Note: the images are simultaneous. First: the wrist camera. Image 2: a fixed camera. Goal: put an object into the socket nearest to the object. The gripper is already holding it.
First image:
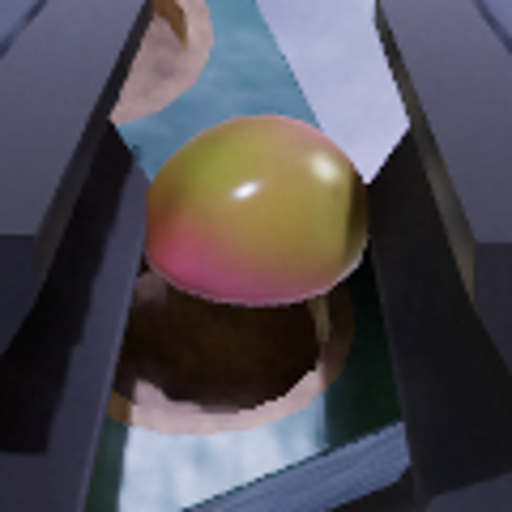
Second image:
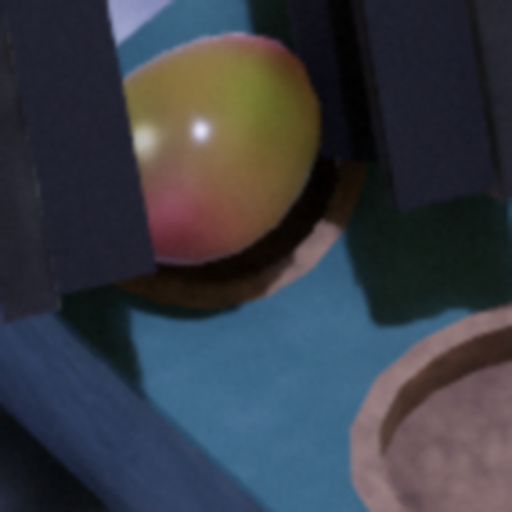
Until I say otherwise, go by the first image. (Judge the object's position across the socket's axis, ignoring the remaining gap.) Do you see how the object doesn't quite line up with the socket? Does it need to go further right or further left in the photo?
It needs to go further left.
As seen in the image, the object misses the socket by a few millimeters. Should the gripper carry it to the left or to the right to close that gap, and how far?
To the left, 1.1 mm
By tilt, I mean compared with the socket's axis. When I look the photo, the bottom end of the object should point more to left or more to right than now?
right
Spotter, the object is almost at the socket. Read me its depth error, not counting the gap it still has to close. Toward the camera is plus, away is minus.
-5.1 mm
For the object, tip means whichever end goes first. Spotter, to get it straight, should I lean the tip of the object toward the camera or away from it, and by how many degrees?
Away from the camera, 5°
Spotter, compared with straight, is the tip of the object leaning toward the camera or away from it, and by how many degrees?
Toward the camera, 5°
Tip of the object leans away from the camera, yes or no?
No
